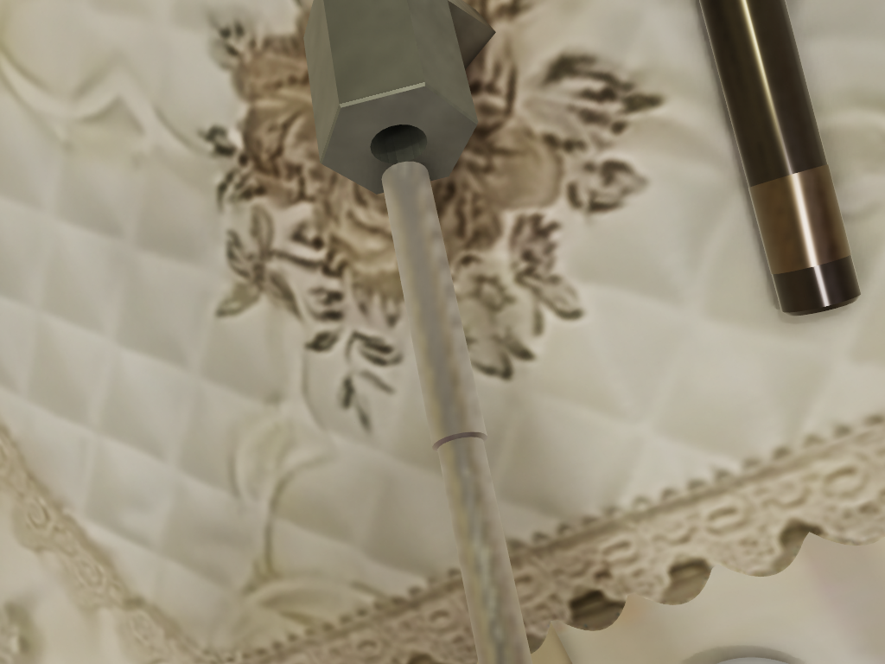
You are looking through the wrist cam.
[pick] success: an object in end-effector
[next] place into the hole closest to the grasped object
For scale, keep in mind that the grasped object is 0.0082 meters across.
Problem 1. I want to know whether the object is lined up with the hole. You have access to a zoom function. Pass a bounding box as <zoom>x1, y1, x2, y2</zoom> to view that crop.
<zoom>290, 60, 560, 330</zoom>
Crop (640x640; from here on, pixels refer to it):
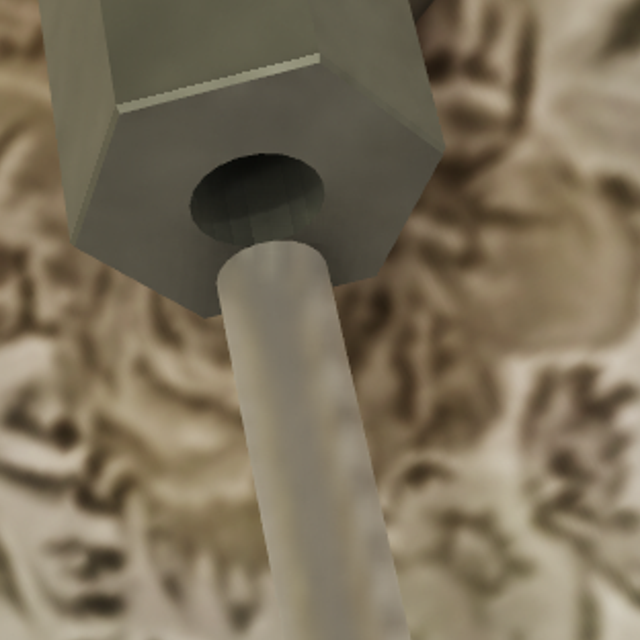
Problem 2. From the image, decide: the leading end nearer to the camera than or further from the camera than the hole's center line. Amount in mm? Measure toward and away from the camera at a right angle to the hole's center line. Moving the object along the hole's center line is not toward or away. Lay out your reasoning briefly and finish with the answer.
Leading end at (272, 277), hole at (257, 201)
Gap along the axis ≈ 5.8 mm
Pushed straight in, it lands at (260, 216)
Its miss has a component of 16.1 px further from the camera
Scale that way ≈ 8.84 px/mm
Offset = 16.1 / 8.84 = 1.8 mm
Final answer: further, 1.8 mm
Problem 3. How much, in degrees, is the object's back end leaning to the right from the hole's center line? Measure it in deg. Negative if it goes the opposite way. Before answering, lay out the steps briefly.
Leading end at (272, 277)
20 mm back along its center line: (319, 505)
If it were straight, that would be at (316, 506)
The difference has a component of 3.6 px to the right
At about 14.55 px/mm, that's 3.6 / 14.55 = 0.2 mm
Its back end leans asin(0.2 / 20) = 1° that way, so its leading end points to the left
Final answer: +1
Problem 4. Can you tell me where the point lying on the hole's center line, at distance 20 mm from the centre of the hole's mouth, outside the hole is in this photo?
(300, 423)
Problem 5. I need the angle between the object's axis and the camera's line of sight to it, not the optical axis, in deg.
52°
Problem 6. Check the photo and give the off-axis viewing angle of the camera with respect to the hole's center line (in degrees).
50°
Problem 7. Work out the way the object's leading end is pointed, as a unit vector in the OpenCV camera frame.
[-0.18, -0.87, 0.45]
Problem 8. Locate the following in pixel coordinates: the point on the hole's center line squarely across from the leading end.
(269, 262)
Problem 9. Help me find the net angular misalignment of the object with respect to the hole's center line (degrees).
1°
